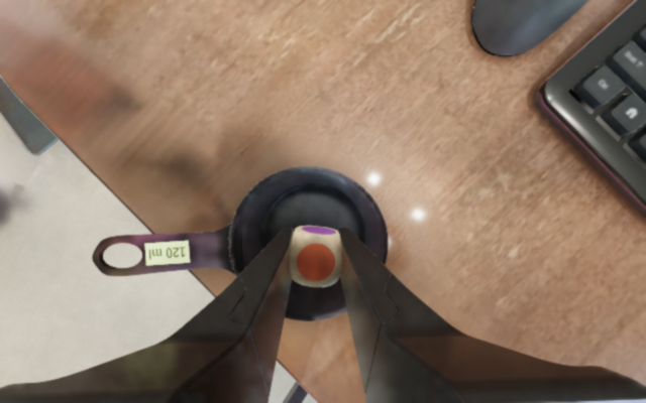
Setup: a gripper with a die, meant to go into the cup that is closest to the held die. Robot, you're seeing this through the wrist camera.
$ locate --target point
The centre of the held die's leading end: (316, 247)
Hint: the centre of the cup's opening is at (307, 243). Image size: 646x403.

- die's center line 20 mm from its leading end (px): (316, 261)
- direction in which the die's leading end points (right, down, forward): [-0.03, -0.07, 1.00]

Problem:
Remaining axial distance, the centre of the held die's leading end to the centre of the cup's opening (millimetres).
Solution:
Hard to tell from nearly end-on: roughly 5 to 18 mm. A side view would settle it.
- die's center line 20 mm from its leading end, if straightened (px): (313, 257)
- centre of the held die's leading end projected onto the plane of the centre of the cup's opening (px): (317, 243)

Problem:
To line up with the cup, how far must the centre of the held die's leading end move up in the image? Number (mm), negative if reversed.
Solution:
0

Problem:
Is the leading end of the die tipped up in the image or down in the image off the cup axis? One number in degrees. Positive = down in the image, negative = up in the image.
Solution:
-4

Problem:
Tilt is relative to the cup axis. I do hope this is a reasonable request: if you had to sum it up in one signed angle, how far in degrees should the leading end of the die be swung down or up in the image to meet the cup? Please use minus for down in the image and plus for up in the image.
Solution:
-4°

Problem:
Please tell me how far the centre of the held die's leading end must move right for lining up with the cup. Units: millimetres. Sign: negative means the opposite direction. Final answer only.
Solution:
-5

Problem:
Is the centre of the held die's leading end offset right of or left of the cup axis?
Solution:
right
